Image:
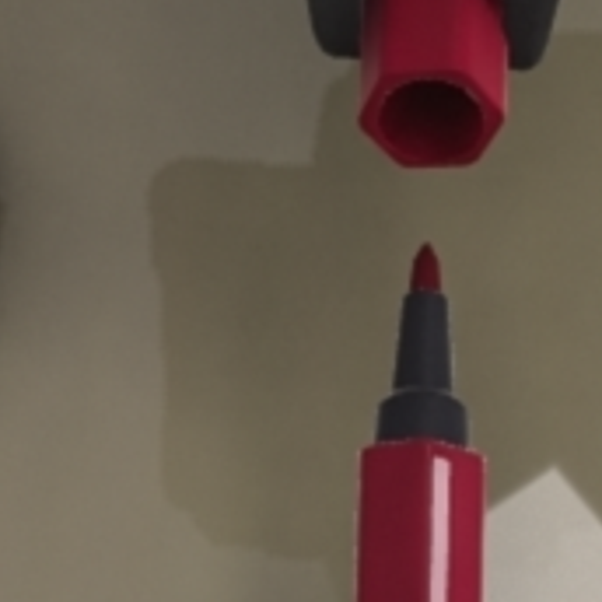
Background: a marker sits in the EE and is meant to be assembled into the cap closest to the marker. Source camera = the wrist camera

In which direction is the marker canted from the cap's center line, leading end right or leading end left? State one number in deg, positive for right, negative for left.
-1
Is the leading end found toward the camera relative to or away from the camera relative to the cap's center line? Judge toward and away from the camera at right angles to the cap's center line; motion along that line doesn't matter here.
away
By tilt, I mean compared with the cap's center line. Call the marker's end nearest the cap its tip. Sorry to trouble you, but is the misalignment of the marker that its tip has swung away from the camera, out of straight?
No
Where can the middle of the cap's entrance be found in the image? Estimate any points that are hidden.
(431, 122)
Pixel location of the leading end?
(426, 242)
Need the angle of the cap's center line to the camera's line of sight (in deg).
48
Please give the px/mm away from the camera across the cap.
9.7
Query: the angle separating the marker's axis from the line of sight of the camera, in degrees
64
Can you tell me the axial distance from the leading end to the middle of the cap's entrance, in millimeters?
7.7
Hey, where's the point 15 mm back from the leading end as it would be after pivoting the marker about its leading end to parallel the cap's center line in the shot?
(419, 412)
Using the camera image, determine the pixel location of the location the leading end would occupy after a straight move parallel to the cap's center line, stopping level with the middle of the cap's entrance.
(430, 158)
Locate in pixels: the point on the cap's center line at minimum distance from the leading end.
(427, 208)
